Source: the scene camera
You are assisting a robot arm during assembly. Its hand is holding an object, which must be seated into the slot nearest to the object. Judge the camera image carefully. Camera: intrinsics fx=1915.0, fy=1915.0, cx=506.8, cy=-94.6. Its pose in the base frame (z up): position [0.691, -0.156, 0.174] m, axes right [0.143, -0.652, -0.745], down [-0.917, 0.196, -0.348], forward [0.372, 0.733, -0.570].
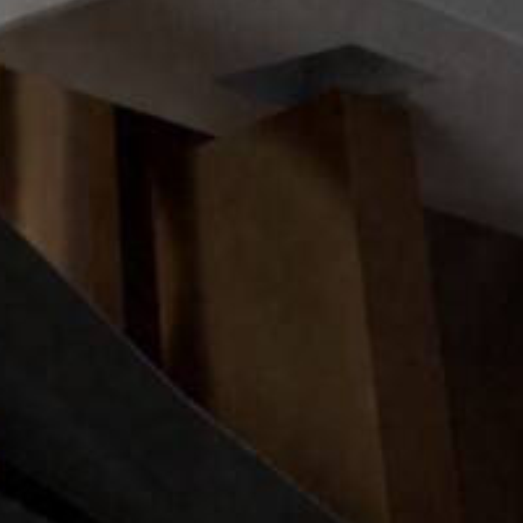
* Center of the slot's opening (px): (322, 80)
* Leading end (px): (277, 138)
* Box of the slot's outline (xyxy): [204, 43, 447, 112]
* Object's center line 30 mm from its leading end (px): (305, 416)
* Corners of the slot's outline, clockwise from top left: (204, 80), (352, 43), (447, 79), (295, 112)
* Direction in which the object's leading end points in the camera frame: [-0.15, -0.88, 0.45]
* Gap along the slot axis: 6 mm
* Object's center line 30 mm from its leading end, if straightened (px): (222, 420)
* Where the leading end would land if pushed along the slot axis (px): (288, 84)

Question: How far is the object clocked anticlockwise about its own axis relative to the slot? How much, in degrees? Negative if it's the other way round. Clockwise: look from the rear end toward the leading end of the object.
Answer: -13.6

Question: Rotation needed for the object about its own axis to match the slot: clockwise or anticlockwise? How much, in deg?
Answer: Anticlockwise, 13.6°

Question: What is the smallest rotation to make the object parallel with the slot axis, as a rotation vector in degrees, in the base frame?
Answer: [0, 9, -15]

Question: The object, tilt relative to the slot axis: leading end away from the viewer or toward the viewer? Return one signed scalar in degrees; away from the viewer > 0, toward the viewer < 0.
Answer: +7.4

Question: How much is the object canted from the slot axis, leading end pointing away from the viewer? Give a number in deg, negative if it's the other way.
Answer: +7.4

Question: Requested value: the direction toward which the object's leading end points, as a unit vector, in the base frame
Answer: [0.95, 0.25, 0.16]

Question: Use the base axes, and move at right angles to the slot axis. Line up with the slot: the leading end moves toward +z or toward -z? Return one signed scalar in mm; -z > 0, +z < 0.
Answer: +1

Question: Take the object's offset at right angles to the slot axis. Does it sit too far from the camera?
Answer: Yes.

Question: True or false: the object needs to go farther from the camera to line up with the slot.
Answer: False

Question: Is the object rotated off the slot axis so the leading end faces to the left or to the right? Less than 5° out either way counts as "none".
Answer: Left

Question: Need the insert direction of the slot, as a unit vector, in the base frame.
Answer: [1.00, 0.00, 0.00]
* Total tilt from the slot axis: 17.3°
